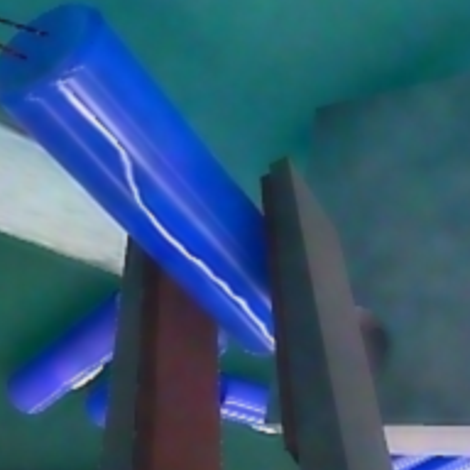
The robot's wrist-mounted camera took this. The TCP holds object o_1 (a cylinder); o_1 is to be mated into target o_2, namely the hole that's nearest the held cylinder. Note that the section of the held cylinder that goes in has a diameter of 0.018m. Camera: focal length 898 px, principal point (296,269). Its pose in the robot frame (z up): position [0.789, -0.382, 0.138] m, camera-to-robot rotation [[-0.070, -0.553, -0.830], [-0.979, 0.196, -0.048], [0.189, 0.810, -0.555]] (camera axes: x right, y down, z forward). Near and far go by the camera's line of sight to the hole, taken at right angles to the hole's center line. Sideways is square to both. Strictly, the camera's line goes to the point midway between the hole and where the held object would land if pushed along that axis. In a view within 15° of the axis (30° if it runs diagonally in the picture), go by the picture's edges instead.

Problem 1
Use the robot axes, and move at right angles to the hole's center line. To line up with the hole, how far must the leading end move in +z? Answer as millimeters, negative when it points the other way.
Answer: -2.4
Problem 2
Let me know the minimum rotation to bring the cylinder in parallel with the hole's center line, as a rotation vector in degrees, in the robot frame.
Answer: [5, -8, 7]
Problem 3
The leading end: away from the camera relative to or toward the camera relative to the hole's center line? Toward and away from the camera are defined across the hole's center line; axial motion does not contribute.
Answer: Toward
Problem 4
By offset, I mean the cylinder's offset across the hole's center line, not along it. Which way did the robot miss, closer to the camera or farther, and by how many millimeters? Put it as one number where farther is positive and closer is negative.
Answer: -2.4 mm
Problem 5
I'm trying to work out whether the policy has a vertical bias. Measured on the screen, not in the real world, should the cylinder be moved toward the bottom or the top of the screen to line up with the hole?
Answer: Top
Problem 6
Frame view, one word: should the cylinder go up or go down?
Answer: up
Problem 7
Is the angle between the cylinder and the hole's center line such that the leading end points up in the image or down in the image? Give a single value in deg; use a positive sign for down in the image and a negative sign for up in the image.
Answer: +11
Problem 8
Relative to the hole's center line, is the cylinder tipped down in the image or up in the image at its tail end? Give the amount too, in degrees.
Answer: Up, 11 deg
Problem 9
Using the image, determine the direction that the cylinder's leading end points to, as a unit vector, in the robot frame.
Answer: [-0.91, -0.37, 0.16]
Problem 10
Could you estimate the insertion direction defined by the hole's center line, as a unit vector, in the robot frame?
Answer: [-0.87, -0.49, 0.00]
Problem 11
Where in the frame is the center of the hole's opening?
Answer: (345,351)
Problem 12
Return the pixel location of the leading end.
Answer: (279,315)
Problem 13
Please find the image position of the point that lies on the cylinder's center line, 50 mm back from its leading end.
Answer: (115,132)
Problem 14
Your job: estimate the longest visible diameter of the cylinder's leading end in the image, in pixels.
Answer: 98 px
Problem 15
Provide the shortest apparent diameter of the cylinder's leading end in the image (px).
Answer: 69 px
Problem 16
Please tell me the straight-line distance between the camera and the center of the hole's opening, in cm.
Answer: 18.6 cm
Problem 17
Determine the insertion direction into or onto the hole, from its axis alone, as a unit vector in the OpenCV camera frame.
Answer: [0.54, 0.38, 0.75]
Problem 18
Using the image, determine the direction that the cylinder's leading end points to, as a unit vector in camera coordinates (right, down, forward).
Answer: [0.46, 0.56, 0.69]
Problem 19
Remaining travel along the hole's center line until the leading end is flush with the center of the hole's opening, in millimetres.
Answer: 26.7 mm
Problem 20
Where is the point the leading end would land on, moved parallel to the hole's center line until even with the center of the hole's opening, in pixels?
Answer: (351,360)
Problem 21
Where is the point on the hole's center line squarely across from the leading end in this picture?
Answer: (273,305)
